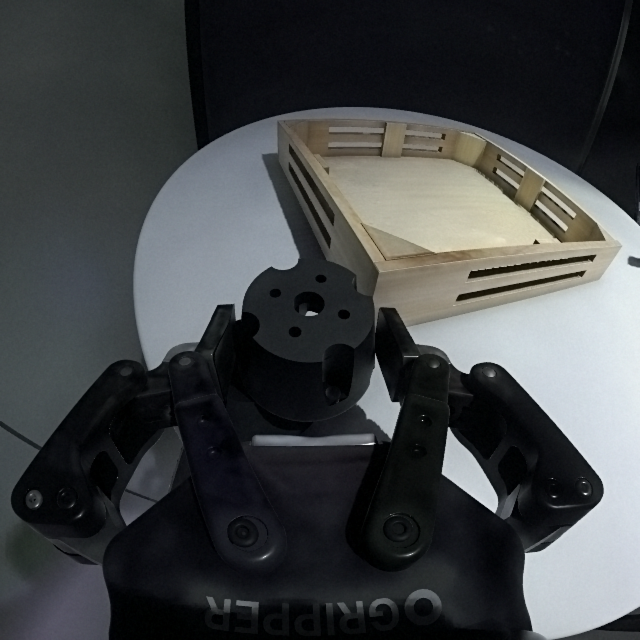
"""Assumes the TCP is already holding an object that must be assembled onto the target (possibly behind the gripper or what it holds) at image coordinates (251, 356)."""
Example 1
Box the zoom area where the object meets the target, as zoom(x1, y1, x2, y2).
zoom(140, 170, 510, 540)
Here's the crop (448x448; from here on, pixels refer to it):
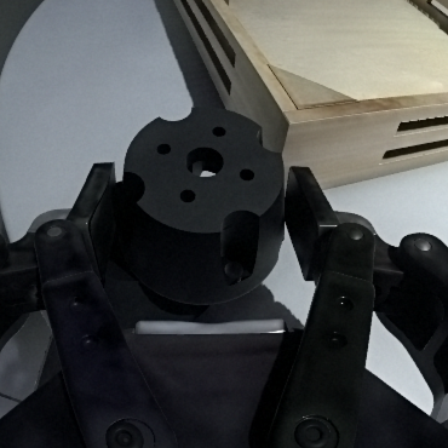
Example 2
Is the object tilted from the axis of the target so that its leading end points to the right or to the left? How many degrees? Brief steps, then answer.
Leading end at (201,224)
30 mm back along its center line: (203,176)
If it were straight, that would be at (203,172)
The difference has a component of 0.3 px to the left
At about 3.21 px/mm, that's 0.3 / 3.21 = 0.1 mm
Its top leans asin(0.1 / 30) = 0° that way
Final answer: 0°
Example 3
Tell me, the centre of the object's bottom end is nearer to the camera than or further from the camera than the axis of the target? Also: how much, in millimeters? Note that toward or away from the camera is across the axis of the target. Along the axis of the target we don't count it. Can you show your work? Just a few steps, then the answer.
Leading end at (201,224), target at (134,225)
Gap along the axis ≈ 3.0 mm
Pushed straight on, it lands at (201,228)
Its miss has a component of 10.3 px nearer to the camera
Scale that way ≈ 2.21 px/mm
Offset = 10.3 / 2.21 = 4.7 mm
Final answer: nearer, 4.7 mm
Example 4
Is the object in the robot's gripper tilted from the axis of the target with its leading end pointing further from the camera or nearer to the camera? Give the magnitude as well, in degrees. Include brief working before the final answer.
Leading end at (201,224)
30 mm back along its center line: (203,176)
If it were straight, that would be at (203,172)
The difference has a component of 4.3 px nearer to the camera
At about 2.48 px/mm, that's 4.3 / 2.48 = 1.7 mm
Its top leans asin(1.7 / 30) = 3° that way, so its leading end points further from the camera
Final answer: further, 3°
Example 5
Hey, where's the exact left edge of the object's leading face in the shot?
(118,233)
